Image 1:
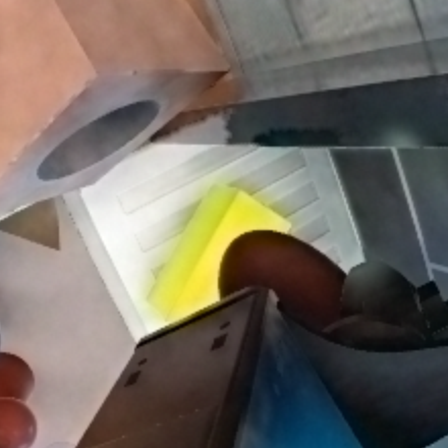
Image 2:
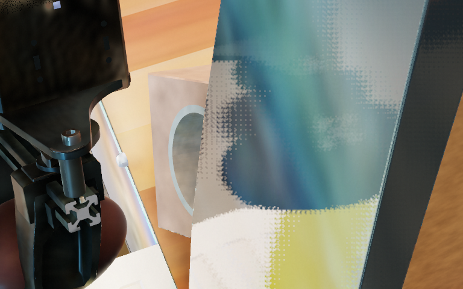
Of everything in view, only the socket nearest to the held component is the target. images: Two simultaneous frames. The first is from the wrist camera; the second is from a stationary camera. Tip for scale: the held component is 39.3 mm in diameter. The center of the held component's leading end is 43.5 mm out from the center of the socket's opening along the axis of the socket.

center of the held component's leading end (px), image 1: [236, 237]
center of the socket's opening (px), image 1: [99, 141]
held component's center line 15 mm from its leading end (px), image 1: [267, 279]
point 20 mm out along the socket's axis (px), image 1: [134, 201]
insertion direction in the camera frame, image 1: [-0.54, -0.84, 0.07]
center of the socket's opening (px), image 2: [199, 164]
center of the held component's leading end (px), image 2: [122, 216]
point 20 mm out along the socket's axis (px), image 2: [155, 173]
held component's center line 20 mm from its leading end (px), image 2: [73, 235]
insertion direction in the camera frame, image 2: [0.83, -0.15, 0.54]
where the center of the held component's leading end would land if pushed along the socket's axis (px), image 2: [224, 195]
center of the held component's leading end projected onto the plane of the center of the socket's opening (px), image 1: [154, 106]
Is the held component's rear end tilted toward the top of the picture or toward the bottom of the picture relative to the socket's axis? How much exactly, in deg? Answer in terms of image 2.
10 degrees down
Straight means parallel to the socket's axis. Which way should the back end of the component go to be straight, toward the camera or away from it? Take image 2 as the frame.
Toward the camera, by 5°.
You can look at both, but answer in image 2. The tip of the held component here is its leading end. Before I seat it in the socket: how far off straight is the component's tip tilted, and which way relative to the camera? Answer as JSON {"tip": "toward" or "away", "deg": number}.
{"tip": "toward", "deg": 5}
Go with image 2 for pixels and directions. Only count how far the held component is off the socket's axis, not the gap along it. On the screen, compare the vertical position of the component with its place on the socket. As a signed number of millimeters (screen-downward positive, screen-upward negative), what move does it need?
-13.2 mm
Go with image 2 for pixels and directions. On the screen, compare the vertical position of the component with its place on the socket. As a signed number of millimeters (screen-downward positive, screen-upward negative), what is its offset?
+13.2 mm
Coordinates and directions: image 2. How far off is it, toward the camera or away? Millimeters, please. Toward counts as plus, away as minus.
+13.2 mm
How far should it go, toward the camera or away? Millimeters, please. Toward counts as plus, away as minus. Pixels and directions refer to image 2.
-13.2 mm
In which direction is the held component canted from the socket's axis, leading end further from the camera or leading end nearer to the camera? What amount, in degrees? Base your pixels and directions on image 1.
10 degrees nearer
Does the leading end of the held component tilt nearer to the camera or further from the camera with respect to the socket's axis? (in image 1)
nearer
